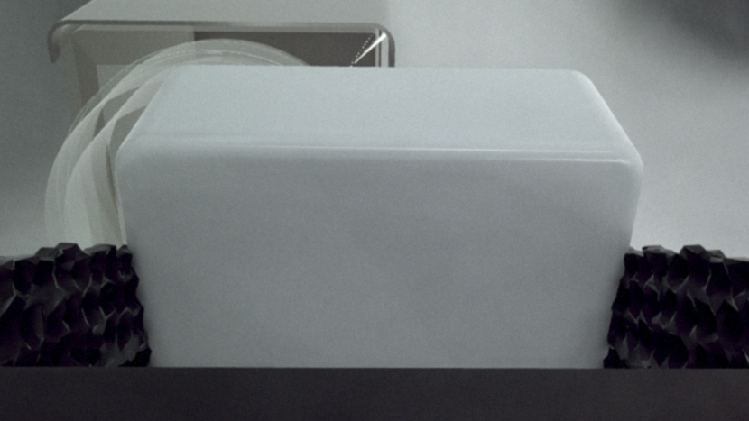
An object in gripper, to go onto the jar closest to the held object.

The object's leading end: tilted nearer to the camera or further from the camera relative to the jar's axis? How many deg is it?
4° nearer
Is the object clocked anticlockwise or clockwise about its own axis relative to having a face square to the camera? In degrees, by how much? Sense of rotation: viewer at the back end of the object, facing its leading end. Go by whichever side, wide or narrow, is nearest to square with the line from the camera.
0°
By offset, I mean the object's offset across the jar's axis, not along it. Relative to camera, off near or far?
Near
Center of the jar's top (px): (210, 235)
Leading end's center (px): (377, 250)
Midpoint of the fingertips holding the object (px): (375, 292)
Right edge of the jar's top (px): (370, 265)
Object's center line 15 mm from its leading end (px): (376, 310)
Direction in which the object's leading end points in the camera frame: [0.01, -0.49, 0.87]
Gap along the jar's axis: 5.0 mm
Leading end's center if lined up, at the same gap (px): (204, 251)
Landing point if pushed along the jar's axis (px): (377, 235)
